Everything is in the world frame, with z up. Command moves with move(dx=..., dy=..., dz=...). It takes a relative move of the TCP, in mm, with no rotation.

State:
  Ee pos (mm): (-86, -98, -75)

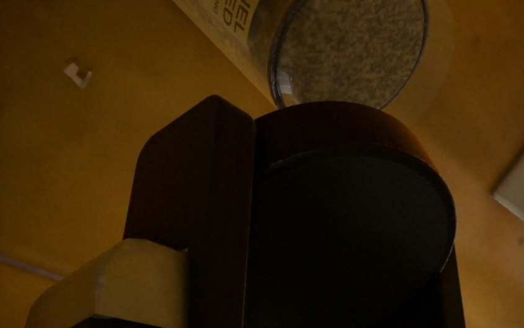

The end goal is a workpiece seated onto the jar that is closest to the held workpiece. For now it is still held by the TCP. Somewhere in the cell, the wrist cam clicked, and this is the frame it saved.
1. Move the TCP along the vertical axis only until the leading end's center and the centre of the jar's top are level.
move(dx=0, dy=0, dz=-27)
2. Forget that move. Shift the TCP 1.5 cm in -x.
move(dx=-15, dy=0, dz=0)
